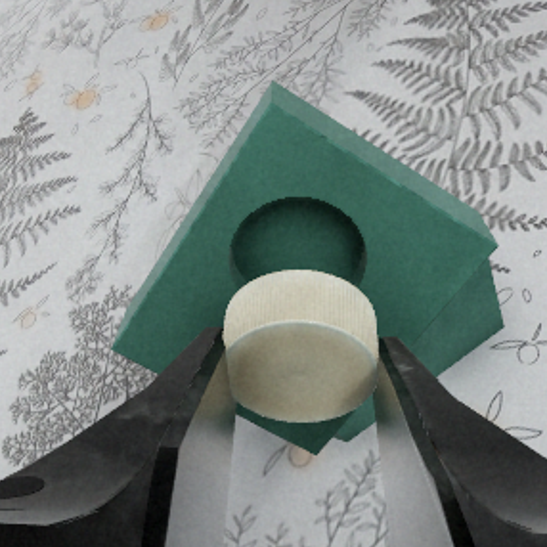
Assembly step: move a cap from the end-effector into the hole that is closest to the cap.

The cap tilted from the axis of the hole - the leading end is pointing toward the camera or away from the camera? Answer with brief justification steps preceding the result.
If it were straight, the cap would be seen about 32° from end-on
It's seen about 47° from end-on
Its tail end leans 47 - 32 = 15° away from the camera, so its leading end points toward the camera
Answer: toward
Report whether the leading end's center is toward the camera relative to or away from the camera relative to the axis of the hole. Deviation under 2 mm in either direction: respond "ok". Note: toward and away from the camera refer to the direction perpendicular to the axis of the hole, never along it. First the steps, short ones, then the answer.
Leading end at (300, 324), hole at (297, 260)
Gap along the axis ≈ 20.1 mm
Pushed straight in, it lands at (298, 277)
Its miss has a component of 16.2 px away from the camera
Scale that way ≈ 3.91 px/mm
Offset = 16.2 / 3.91 = 4.1 mm
Answer: away
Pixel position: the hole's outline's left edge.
(228, 262)
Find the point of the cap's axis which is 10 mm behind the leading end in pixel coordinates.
(299, 362)
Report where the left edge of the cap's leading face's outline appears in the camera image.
(225, 324)
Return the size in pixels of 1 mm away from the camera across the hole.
3.9
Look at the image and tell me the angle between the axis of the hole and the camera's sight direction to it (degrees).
27
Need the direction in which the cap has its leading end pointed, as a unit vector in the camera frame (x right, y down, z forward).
[0.05, -0.65, 0.76]
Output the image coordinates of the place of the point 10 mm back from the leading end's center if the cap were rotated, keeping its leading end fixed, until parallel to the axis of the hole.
(300, 352)
